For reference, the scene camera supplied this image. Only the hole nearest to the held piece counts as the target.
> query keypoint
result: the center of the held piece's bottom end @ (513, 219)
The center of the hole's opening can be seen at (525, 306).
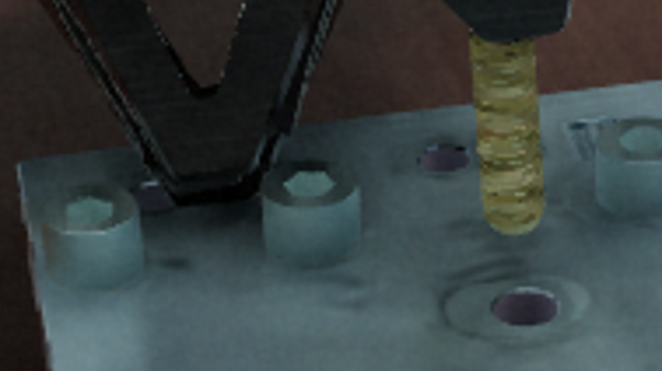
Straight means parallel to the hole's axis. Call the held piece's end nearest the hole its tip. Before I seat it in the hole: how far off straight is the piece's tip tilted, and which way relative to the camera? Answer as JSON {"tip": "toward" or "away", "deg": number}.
{"tip": "away", "deg": 6}
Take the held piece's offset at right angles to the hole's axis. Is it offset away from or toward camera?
Away
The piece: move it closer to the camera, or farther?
Closer
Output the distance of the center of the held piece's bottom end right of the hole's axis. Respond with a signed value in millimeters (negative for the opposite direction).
-1.2
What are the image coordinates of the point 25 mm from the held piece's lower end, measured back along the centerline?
(502, 58)
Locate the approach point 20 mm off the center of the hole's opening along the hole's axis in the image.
(522, 170)
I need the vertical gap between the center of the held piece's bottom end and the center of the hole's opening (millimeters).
7.7 mm
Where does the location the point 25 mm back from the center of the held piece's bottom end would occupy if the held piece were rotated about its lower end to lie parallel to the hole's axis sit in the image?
(509, 46)
